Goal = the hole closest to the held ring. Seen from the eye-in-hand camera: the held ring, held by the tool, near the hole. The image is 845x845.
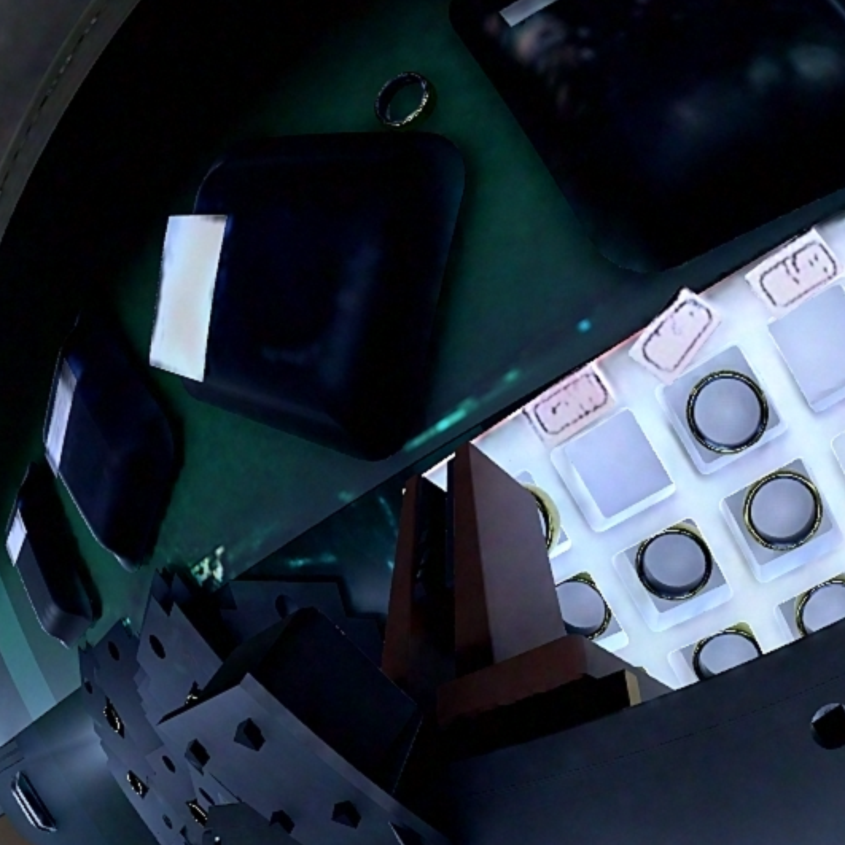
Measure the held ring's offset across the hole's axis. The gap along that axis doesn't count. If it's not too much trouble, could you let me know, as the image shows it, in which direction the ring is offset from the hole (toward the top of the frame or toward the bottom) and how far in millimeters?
Toward the top of the frame, 6 mm

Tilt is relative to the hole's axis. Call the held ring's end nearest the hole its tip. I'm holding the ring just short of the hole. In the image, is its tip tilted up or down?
Down

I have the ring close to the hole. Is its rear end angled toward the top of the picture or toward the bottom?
Top

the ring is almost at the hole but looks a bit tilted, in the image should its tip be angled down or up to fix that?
its tip should be angled up.

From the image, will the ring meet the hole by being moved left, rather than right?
Yes

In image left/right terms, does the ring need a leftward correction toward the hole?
Yes

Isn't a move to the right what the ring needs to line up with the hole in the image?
No
